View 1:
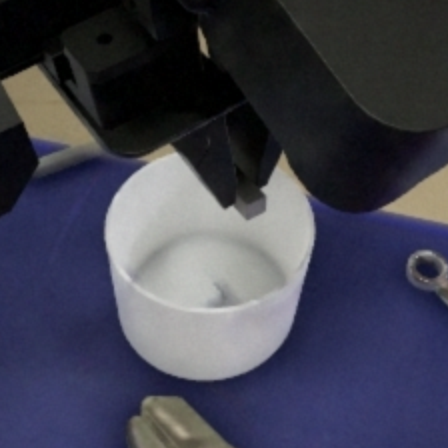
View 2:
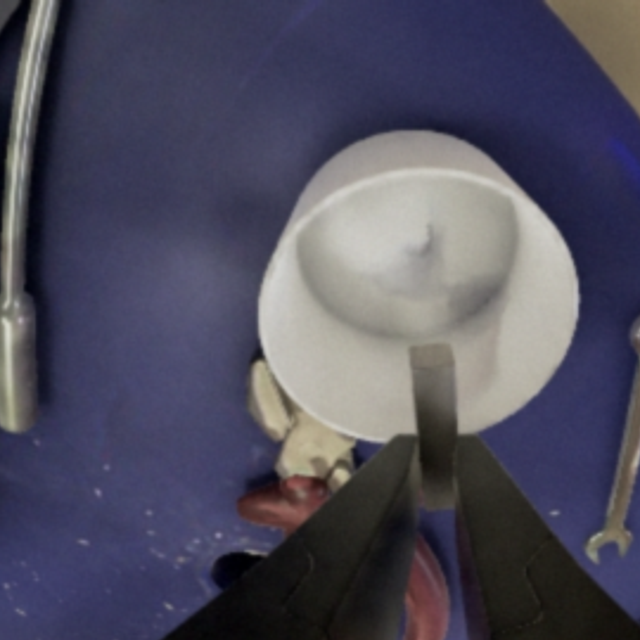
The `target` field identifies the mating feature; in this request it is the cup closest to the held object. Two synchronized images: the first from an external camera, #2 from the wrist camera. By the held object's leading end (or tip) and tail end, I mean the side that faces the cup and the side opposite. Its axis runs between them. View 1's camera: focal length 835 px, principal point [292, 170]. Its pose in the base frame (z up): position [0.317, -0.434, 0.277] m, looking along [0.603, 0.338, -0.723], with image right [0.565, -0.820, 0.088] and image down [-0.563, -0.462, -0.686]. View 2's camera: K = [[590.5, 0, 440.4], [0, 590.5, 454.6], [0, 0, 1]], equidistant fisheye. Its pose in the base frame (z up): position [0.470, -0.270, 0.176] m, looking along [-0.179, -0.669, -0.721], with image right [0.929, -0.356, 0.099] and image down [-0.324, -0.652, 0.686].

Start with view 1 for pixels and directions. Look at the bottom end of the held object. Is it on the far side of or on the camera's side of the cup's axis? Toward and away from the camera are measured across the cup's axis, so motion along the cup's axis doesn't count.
camera's side
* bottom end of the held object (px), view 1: [224, 181]
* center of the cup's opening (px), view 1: [212, 222]
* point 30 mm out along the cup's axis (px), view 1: [213, 157]
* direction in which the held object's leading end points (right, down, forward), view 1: [-0.08, 0.70, 0.71]
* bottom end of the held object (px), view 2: [434, 420]
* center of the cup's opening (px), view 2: [421, 325]
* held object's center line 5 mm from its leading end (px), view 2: [437, 438]
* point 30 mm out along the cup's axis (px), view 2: [434, 418]
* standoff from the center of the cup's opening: 24.1 mm
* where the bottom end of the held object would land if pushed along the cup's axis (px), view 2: [423, 347]
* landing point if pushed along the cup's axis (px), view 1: [221, 233]
